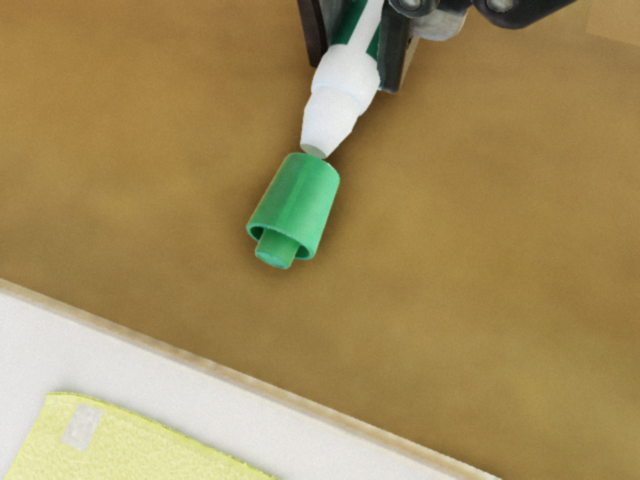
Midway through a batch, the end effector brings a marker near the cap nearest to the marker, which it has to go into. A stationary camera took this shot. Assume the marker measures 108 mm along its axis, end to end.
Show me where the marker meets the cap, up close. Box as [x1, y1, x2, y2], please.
[200, 0, 450, 250]
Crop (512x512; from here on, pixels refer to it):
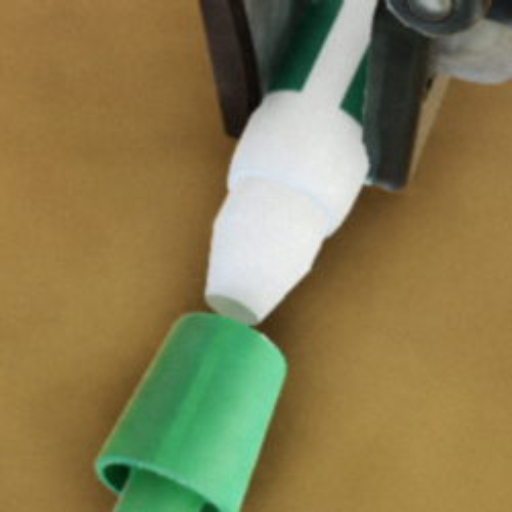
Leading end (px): (232, 310)
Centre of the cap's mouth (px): (230, 347)
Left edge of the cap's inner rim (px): (180, 324)
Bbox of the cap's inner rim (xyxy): [180, 315, 281, 378]
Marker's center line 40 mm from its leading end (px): (346, 66)
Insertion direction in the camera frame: [-0.37, 0.87, -0.32]
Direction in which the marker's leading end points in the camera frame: [-0.40, 0.90, -0.18]
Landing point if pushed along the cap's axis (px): (217, 340)

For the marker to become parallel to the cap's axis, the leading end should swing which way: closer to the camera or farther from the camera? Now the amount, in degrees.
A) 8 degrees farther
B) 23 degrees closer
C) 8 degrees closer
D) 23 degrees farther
C
